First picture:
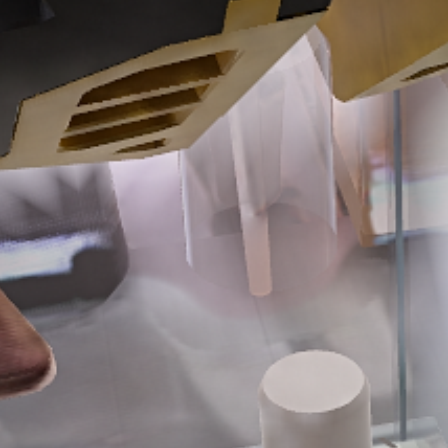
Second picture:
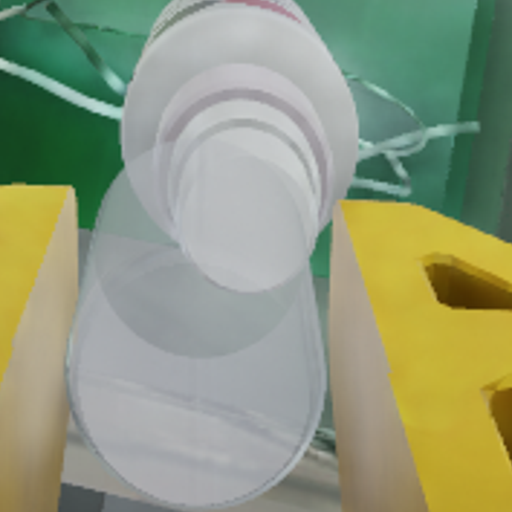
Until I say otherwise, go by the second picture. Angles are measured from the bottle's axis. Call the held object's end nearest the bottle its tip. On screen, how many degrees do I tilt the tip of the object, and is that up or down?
4°, down
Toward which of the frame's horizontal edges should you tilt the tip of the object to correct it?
Toward the bottom edge
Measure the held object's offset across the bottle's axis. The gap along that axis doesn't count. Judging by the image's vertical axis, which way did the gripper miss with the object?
Up
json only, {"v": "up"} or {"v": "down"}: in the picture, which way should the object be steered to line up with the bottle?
{"v": "down"}
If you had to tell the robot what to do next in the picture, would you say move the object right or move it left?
I'd say move it right.
